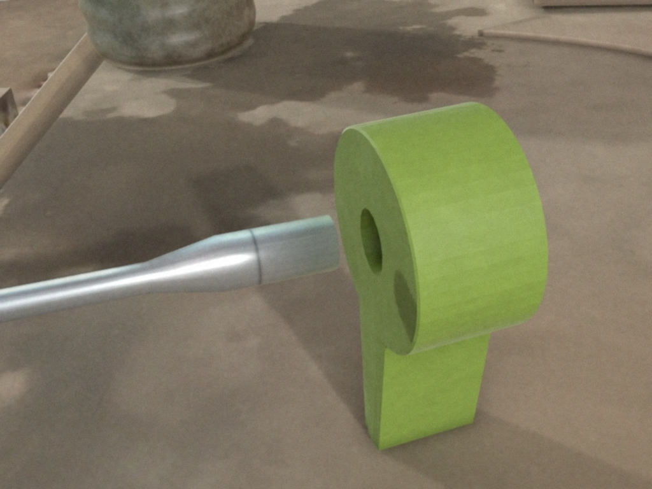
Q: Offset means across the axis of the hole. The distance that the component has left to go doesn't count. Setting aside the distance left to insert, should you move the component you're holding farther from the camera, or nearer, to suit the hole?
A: Farther

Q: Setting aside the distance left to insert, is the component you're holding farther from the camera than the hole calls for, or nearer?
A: Nearer

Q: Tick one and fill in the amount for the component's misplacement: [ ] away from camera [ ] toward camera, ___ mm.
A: Toward camera, 6.7 mm

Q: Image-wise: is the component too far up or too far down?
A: Too far up

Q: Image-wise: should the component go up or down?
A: Down

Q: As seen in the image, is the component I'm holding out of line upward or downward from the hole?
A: upward
